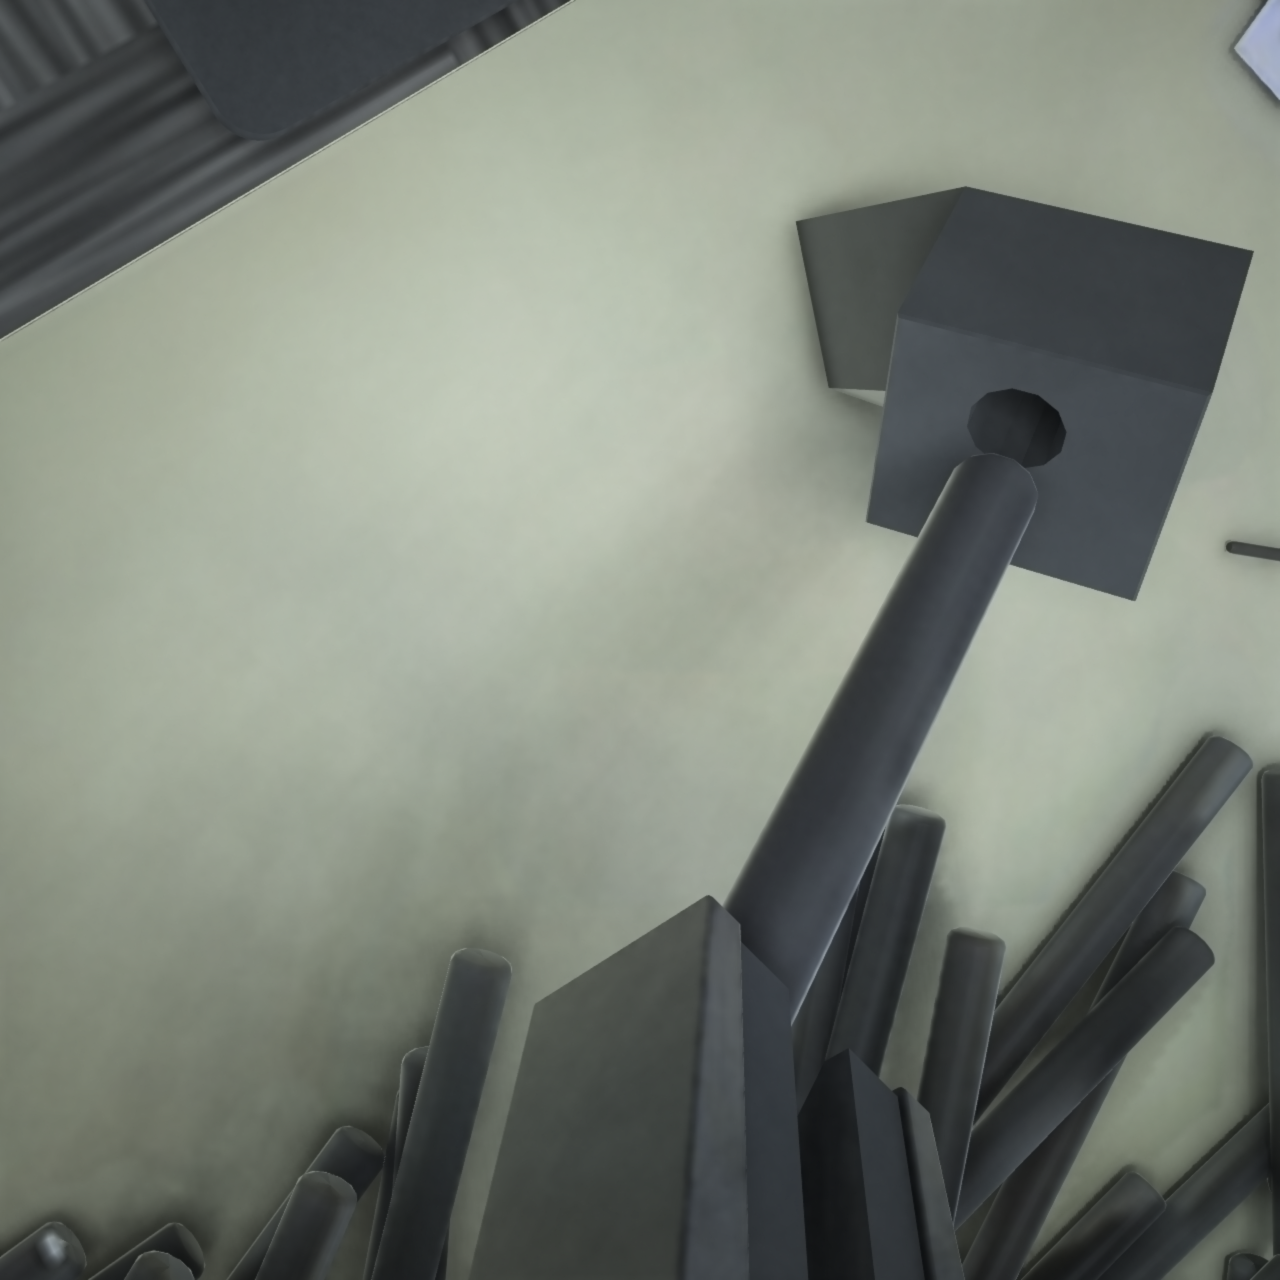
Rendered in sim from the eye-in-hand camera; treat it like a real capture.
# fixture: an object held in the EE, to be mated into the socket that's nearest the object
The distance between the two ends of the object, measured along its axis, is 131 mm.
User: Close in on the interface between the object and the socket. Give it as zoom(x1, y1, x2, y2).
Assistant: zoom(780, 190, 1270, 680)
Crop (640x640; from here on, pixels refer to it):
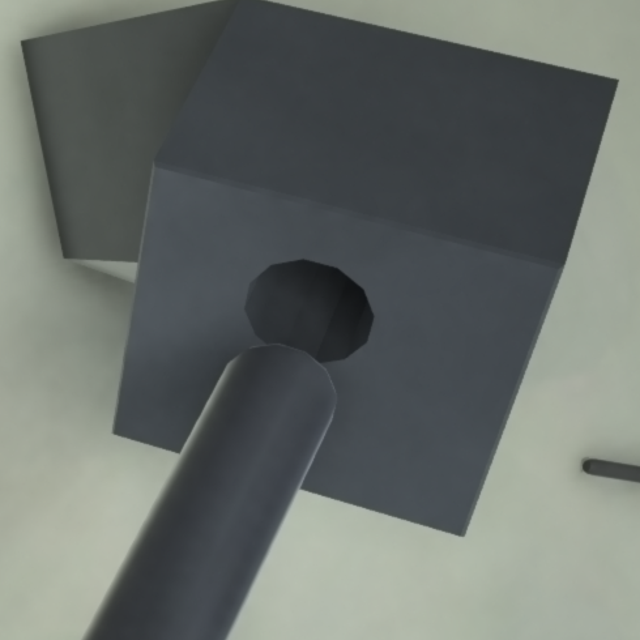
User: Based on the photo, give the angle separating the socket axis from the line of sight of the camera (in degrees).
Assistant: 39.8°
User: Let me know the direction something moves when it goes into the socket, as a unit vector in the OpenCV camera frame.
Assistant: [0.41, -0.69, 0.60]
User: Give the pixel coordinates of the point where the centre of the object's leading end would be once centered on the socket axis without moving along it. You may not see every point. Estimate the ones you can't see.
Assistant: (262, 421)
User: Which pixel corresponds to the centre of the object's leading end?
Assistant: (284, 381)
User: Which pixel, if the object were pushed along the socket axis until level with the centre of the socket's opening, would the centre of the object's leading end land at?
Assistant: (330, 272)
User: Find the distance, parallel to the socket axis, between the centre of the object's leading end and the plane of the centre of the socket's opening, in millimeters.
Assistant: 18 mm
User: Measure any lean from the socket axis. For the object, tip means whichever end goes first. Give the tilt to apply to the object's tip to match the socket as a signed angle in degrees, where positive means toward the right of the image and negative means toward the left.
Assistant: -2.9°
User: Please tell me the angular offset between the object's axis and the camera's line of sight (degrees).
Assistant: 44.3°
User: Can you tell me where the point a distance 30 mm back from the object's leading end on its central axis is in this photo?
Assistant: (175, 600)
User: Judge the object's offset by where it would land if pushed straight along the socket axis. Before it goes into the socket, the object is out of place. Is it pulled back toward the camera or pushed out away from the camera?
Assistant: Pulled back
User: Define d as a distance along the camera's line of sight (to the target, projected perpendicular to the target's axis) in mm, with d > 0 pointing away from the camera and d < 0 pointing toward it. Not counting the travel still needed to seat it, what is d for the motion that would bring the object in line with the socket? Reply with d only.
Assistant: 6
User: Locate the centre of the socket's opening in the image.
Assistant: (308, 312)
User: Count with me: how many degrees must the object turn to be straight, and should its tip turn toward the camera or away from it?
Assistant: 2.3 degrees, away from the camera.
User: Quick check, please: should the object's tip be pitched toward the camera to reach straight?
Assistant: No
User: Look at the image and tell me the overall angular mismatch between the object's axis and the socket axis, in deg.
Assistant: 3.7°
